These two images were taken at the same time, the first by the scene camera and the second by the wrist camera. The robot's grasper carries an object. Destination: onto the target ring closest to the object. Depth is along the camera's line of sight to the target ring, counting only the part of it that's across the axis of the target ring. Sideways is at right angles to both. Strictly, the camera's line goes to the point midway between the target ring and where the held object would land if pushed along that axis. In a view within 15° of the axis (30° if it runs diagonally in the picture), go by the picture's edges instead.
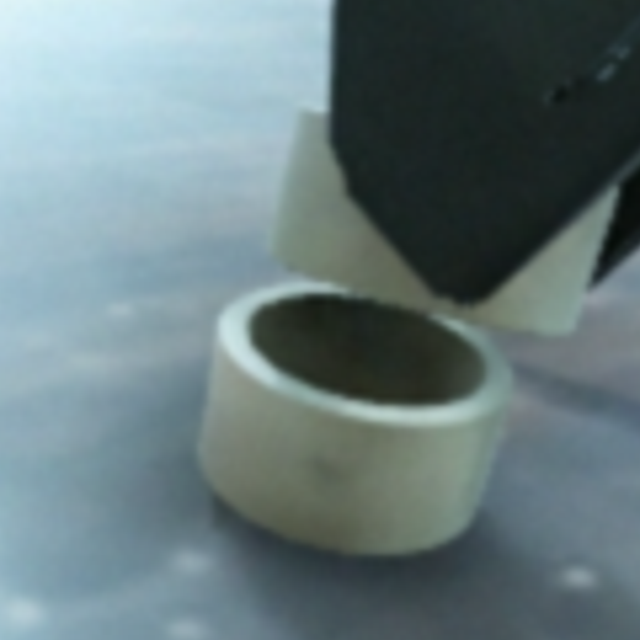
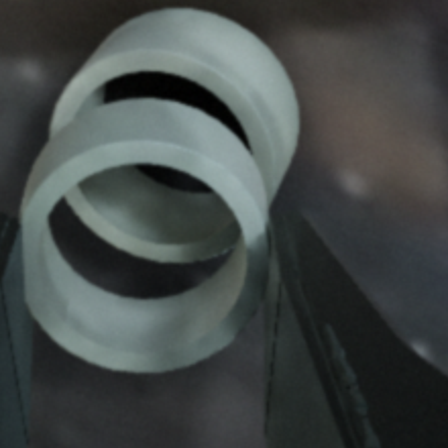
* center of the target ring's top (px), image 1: [367, 346]
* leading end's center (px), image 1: [416, 290]
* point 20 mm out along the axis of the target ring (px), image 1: [435, 53]
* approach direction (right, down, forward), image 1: [-0.16, 0.83, 0.53]
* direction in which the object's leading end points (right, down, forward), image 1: [-0.24, 0.92, 0.30]
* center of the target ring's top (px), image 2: [159, 159]
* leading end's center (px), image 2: [145, 210]
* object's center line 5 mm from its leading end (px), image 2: [144, 235]
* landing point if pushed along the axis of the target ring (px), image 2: [161, 184]
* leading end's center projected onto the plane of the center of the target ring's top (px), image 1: [399, 358]

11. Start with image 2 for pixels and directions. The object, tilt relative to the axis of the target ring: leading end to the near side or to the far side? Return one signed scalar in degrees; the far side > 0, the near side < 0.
+10.3

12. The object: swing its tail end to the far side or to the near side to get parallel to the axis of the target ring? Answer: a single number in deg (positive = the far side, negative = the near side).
+10.3

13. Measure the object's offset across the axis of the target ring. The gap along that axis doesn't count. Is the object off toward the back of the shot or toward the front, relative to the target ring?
Toward the back

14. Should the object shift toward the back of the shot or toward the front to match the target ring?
Toward the front
